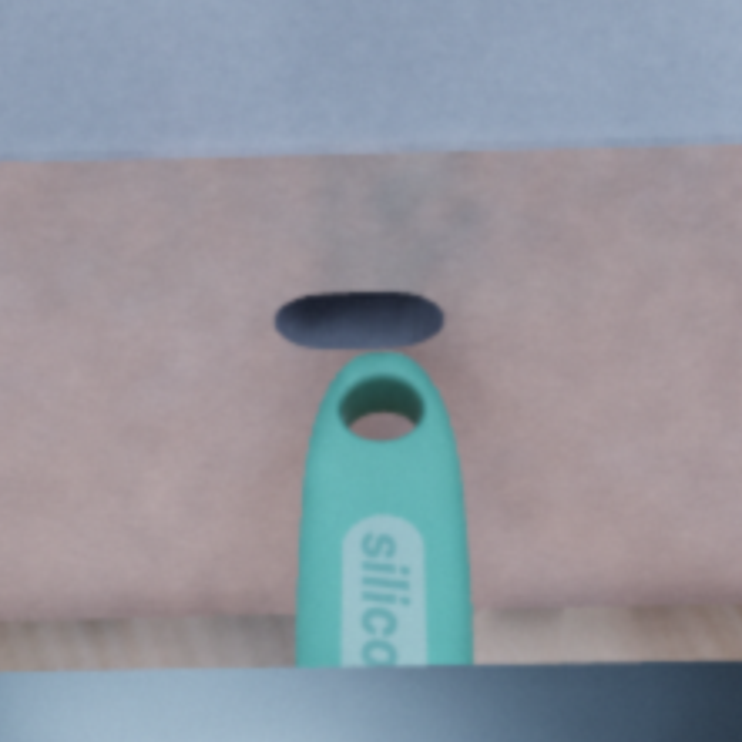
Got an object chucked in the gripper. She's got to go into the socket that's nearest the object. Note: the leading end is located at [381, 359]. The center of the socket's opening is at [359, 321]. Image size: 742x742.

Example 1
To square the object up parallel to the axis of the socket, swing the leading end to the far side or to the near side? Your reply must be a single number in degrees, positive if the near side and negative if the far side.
6
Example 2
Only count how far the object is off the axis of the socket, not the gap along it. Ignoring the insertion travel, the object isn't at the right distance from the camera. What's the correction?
Bring it closer to the camera.
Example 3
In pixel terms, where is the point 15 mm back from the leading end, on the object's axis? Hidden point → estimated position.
[382, 489]
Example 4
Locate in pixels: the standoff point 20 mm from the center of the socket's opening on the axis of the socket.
[361, 508]
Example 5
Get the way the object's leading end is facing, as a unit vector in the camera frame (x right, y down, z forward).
[-0.01, -0.79, 0.61]
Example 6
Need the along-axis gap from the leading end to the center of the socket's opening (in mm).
2.6 mm
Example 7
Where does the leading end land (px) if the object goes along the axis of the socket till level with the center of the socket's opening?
[380, 337]
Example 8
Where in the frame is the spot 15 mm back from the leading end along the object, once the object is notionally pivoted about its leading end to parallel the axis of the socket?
[384, 498]
